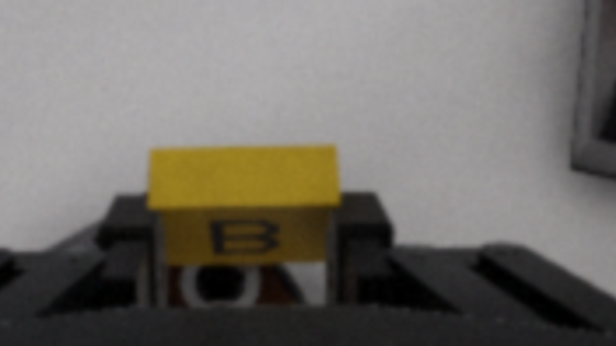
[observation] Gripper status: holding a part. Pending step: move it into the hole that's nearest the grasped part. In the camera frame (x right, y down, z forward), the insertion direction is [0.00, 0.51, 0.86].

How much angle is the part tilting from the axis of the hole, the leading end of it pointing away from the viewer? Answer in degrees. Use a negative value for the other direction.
2
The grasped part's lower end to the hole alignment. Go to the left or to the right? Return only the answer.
left
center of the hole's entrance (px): (220, 281)
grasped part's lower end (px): (246, 260)
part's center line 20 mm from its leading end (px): (244, 216)
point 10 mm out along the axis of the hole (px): (219, 260)
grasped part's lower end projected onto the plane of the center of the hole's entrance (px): (245, 279)
